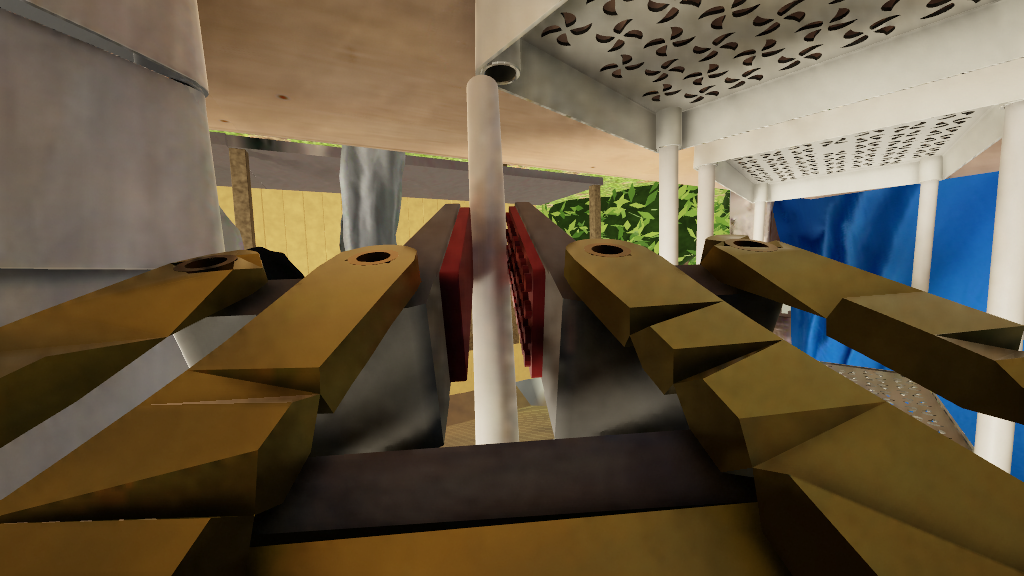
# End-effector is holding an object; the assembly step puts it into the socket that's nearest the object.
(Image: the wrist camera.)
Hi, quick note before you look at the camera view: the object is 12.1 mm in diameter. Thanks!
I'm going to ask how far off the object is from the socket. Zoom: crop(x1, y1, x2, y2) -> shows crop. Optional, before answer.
crop(400, 20, 570, 190)
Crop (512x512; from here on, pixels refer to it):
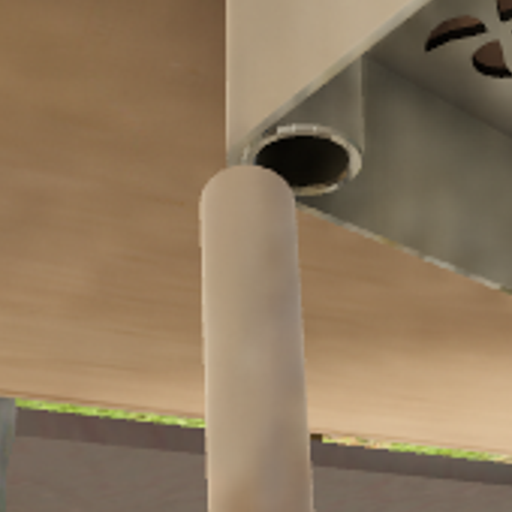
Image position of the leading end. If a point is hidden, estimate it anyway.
(248, 205)
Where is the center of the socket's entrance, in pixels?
(302, 164)
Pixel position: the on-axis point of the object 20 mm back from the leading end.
(253, 333)
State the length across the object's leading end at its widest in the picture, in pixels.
95
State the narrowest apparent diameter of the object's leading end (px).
80
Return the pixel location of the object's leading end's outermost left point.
(200, 206)
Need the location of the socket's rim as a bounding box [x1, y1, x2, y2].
[256, 136, 349, 189]
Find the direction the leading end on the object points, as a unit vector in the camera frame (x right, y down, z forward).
[-0.06, -0.96, 0.29]
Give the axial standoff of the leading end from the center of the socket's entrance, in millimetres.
7.6
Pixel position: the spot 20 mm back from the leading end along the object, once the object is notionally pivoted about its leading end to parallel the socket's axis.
(253, 364)
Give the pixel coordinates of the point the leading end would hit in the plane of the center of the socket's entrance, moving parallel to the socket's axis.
(245, 143)
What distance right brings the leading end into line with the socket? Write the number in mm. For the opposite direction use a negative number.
7.3
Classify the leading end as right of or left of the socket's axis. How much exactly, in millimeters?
7.3 mm left
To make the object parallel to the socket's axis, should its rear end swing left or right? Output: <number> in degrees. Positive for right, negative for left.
-1
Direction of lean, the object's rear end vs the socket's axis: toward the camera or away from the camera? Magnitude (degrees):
21 degrees toward
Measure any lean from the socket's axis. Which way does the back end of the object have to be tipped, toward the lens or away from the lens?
Away from the lens
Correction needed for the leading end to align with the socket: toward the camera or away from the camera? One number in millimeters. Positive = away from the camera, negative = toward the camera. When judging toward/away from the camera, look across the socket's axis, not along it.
4.8
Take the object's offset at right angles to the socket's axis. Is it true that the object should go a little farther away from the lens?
Yes
